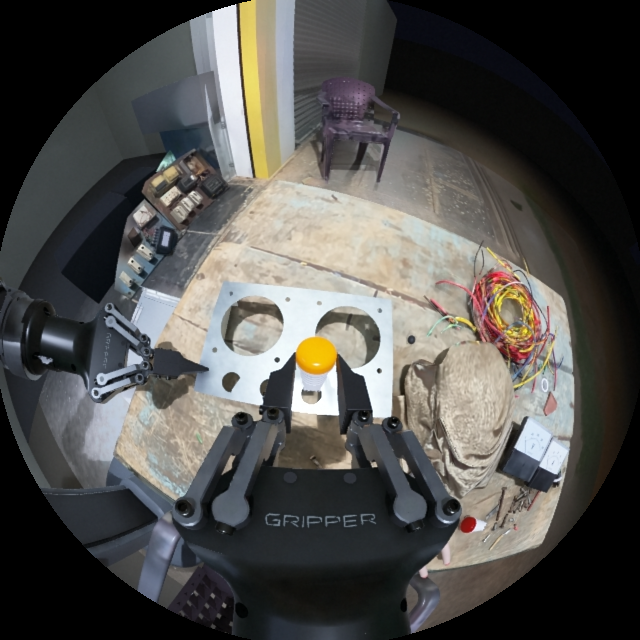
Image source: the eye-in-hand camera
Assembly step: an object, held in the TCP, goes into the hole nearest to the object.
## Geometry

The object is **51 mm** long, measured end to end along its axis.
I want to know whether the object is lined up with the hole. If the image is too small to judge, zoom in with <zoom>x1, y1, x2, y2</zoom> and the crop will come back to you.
<zoom>260, 330, 360, 430</zoom>
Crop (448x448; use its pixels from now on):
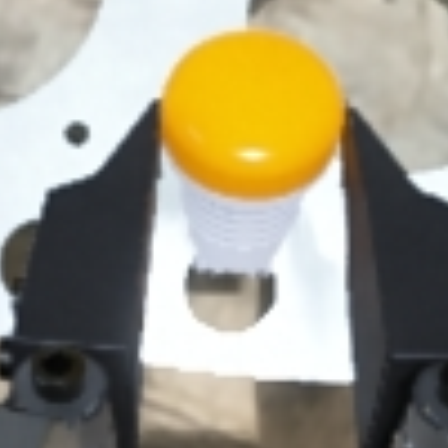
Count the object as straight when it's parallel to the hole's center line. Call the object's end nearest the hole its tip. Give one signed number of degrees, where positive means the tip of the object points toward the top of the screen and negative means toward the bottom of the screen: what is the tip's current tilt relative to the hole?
-21
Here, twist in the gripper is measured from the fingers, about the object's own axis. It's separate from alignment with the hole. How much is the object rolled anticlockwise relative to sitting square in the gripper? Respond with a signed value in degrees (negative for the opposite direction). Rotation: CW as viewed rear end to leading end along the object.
0
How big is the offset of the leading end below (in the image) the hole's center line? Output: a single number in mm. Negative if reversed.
-4.0
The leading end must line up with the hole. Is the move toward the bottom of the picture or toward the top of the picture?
down
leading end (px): (234, 251)
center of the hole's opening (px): (229, 288)
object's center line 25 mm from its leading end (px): (243, 179)
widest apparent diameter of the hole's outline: 99 px
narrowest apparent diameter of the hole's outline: 97 px
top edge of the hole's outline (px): (230, 240)
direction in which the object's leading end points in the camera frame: [-0.09, 0.71, 0.70]
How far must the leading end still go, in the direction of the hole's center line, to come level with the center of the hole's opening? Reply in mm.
Can't tell exactly from nearly end-on: about 24 to 47 mm. A side view would settle it.
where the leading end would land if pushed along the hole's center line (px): (230, 270)
